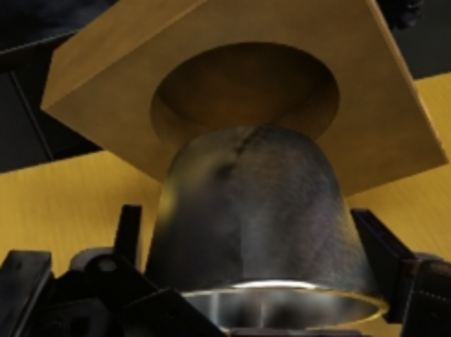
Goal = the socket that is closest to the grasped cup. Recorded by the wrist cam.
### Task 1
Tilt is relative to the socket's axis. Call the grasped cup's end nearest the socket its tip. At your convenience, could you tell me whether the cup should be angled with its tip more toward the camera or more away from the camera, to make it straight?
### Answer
Away

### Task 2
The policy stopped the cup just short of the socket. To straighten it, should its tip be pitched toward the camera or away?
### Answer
Its tip should be pitched away from the camera.

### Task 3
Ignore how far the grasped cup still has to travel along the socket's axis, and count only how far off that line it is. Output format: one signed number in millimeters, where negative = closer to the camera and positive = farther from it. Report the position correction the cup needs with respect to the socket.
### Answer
-16.1

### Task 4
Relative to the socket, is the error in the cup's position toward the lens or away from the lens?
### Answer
Away from the lens

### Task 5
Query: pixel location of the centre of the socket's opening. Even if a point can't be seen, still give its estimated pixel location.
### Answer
[242, 116]

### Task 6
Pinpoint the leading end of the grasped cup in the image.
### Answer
[246, 163]

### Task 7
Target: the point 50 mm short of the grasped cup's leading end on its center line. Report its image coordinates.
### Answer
[254, 296]

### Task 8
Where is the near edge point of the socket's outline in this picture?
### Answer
[235, 43]

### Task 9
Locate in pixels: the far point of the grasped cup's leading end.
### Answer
[249, 193]

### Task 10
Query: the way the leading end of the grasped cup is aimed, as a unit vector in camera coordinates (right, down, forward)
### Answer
[0.01, -0.89, 0.46]

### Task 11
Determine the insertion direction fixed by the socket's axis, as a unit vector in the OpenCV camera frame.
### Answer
[-0.01, -0.83, 0.56]

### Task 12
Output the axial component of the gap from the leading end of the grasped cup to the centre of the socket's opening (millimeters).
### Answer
10.1 mm

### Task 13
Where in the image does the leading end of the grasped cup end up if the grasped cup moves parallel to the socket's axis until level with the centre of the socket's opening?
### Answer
[243, 142]

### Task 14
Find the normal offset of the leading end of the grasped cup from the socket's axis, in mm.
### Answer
16.1 mm
